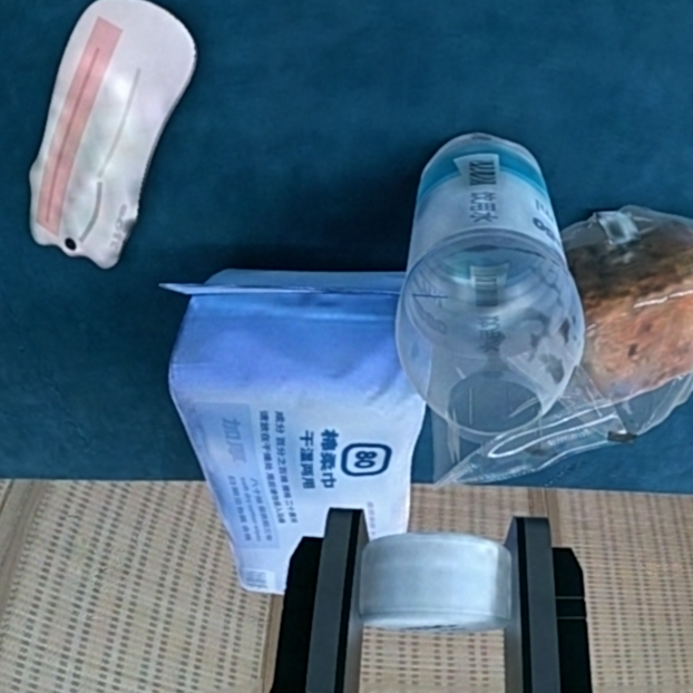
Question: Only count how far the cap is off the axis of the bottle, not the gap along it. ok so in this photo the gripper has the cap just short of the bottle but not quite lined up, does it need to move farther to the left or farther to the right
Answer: farther to the right

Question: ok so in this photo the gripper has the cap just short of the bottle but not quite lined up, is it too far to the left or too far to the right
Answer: too far to the left

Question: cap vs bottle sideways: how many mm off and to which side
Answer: 14.0 mm, left

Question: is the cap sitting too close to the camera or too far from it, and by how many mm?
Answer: too close to the camera, 10.2 mm

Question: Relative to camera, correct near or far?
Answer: Far

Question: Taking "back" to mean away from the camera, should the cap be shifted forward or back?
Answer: back

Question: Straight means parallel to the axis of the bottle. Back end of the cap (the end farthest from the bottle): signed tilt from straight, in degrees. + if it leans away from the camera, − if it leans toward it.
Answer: 15°

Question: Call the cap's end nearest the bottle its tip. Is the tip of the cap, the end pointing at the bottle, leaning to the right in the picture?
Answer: Yes

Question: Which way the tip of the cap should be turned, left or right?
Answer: It should be turned to the left.
